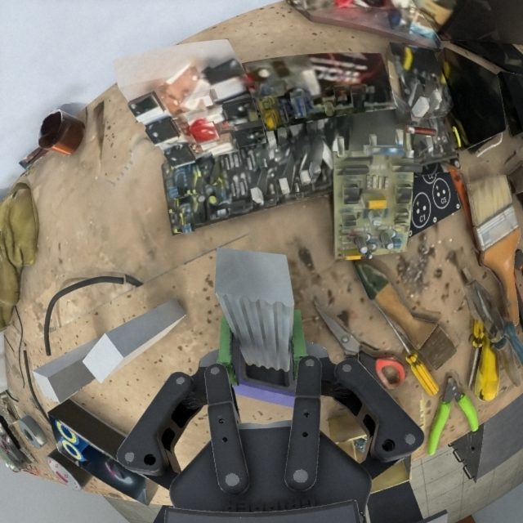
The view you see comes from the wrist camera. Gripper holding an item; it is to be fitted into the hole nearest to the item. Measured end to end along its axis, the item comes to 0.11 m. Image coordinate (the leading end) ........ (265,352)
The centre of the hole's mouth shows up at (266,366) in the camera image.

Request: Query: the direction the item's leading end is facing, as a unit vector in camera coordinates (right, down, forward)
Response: [0.08, 0.62, 0.78]

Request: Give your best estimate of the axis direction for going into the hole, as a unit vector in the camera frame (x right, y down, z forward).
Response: [-0.11, 0.78, 0.61]

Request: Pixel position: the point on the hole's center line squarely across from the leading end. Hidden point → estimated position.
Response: (267,362)

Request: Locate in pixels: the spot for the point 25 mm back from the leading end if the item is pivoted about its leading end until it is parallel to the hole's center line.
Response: (269,334)

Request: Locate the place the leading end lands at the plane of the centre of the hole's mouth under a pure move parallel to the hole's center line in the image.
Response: (264,356)

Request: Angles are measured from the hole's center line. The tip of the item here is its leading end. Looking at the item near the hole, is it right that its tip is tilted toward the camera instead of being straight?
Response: No

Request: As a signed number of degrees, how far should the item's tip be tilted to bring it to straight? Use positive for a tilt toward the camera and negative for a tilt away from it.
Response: +15°

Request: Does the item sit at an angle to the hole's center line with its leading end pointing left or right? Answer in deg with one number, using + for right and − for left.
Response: +7

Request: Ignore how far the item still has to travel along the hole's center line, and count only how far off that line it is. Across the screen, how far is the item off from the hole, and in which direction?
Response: 3.2 mm to the left

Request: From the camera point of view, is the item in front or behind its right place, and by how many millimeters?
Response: Behind, 9.3 mm
